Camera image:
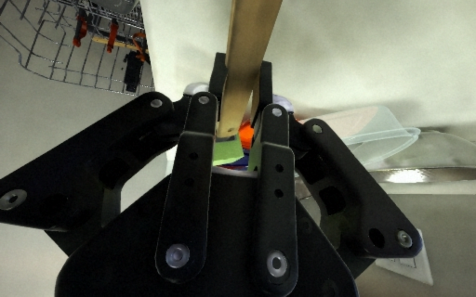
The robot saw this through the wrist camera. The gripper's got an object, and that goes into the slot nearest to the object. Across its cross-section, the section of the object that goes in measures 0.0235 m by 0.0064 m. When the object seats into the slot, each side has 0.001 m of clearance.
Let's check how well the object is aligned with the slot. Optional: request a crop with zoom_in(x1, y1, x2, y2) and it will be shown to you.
zoom_in(190, 60, 290, 160)
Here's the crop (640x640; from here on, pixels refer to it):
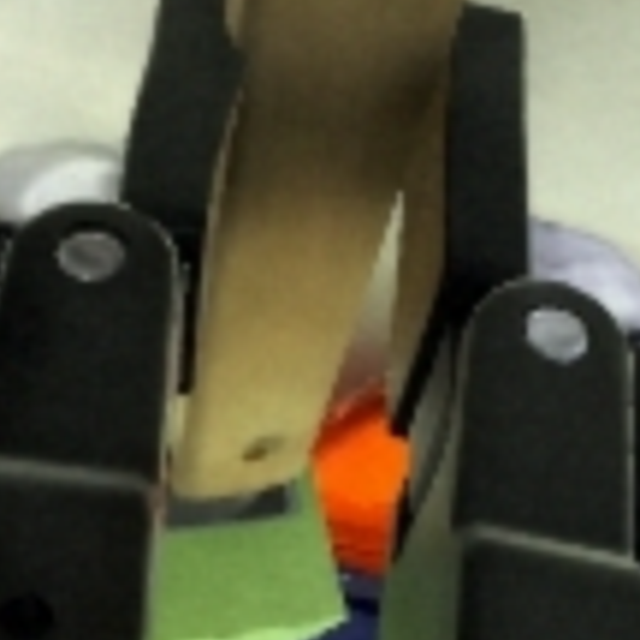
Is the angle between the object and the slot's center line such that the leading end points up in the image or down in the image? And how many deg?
down, 4°
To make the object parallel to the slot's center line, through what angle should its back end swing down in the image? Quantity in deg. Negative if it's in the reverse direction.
4
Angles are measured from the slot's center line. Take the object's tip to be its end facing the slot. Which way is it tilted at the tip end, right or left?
right
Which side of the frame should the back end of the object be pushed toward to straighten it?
Right
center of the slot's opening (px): [220, 499]
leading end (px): [234, 478]
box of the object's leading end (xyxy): [175, 455, 292, 501]
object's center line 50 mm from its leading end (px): [269, 324]
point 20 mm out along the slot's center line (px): [253, 463]
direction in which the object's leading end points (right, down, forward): [-0.16, 0.32, 0.93]
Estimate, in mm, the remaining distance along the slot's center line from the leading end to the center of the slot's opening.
Can't tell exactly from this far: roughly 6 to 26 mm. A closer look would help.
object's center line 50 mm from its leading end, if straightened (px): [340, 356]
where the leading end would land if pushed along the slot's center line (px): [219, 495]
